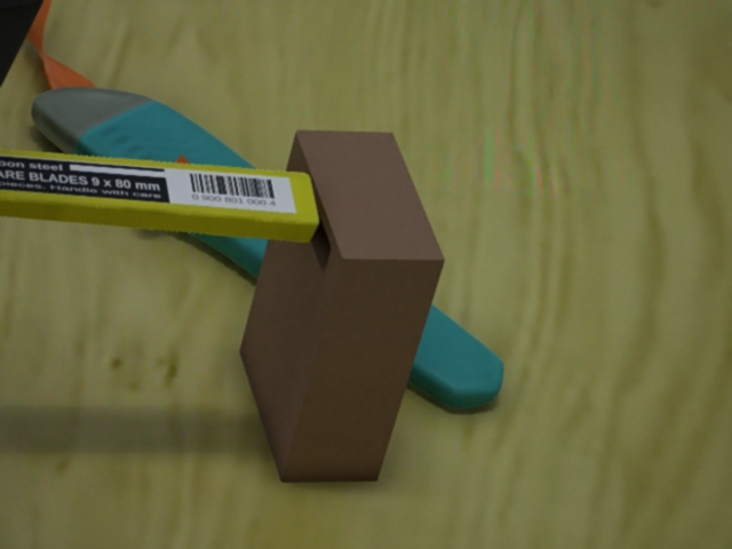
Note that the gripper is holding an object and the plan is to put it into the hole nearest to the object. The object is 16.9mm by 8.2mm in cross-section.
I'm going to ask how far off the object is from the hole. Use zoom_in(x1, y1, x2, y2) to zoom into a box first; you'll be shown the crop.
zoom_in(0, 30, 360, 390)
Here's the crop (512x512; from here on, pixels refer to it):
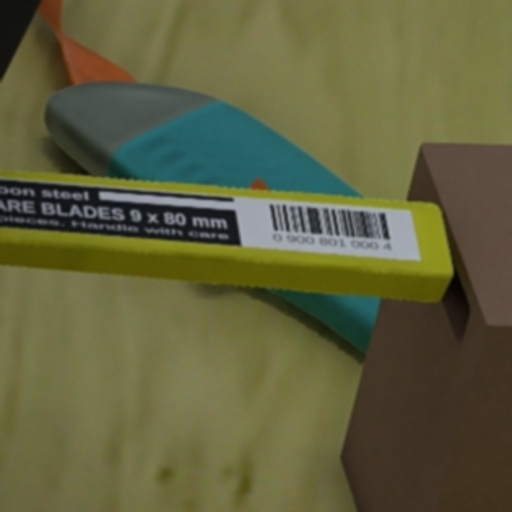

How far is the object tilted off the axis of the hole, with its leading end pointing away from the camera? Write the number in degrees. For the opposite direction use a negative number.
2

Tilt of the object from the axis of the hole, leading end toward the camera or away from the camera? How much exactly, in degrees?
away, 2°

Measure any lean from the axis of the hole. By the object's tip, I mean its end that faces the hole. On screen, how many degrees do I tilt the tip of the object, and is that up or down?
3°, up

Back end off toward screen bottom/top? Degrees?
Toward screen top, 3°

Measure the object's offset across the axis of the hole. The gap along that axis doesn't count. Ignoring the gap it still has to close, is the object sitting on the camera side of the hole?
Yes

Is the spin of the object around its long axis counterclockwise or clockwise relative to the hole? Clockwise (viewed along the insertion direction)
clockwise

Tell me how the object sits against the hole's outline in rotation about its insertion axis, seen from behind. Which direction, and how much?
Clockwise, 11 degrees

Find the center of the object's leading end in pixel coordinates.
[441, 253]

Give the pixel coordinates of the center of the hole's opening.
[453, 296]

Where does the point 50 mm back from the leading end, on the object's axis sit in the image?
[163, 230]

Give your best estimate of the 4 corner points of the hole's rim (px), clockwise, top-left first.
[446, 243], [471, 309], [459, 350], [435, 284]

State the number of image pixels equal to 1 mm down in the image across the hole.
5.8

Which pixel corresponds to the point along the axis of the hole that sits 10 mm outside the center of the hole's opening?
[398, 295]

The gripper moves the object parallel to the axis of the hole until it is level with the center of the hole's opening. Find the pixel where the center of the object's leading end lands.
[458, 253]

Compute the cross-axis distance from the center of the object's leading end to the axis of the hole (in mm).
7.9 mm
